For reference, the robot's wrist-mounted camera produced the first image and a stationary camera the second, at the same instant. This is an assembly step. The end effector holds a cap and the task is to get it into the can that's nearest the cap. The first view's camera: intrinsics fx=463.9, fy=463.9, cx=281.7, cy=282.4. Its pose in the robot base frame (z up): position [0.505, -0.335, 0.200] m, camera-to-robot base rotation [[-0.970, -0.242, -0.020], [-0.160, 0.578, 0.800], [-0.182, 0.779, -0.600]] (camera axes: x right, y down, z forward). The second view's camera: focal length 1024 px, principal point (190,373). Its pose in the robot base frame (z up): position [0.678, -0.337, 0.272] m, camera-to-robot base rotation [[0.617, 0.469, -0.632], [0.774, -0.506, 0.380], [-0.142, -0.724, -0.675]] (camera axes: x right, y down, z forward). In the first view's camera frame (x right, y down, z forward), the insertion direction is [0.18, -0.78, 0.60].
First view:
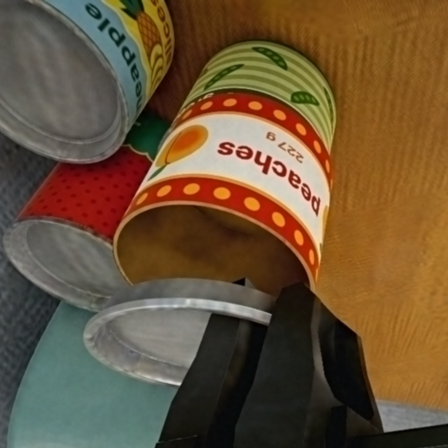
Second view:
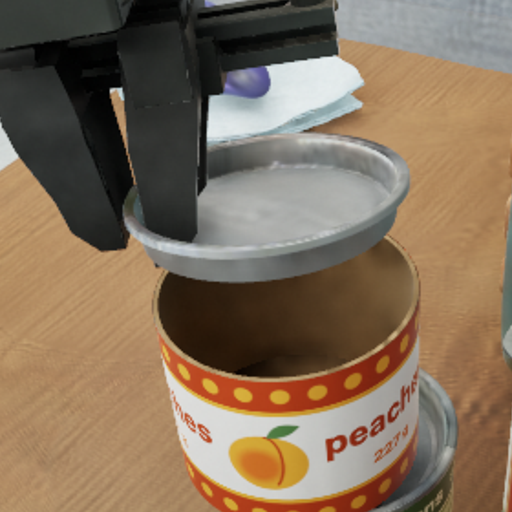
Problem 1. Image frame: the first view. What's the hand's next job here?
Swing the cap's tail end 9 deg left and 5 deg closer to the camera, pivoting on its leading end. Shift the cap 3.7 mm left. Then guide it straight in.
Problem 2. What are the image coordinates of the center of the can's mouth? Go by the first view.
(213,278)
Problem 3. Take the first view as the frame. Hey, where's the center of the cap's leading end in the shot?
(208,329)
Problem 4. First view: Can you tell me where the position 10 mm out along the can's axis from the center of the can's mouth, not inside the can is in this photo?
(204,303)
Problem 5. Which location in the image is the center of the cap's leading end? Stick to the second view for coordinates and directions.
(267,221)
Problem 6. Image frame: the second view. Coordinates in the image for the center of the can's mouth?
(283,289)
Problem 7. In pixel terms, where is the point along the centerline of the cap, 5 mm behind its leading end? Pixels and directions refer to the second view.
(265,202)
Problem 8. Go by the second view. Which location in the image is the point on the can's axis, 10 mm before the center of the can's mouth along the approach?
(280,257)
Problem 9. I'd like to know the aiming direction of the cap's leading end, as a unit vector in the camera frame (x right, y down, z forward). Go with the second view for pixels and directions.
[0.15, 0.83, 0.53]
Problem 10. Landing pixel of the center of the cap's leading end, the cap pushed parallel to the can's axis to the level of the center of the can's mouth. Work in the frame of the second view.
(274,282)
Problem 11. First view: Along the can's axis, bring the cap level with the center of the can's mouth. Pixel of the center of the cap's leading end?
(224,281)
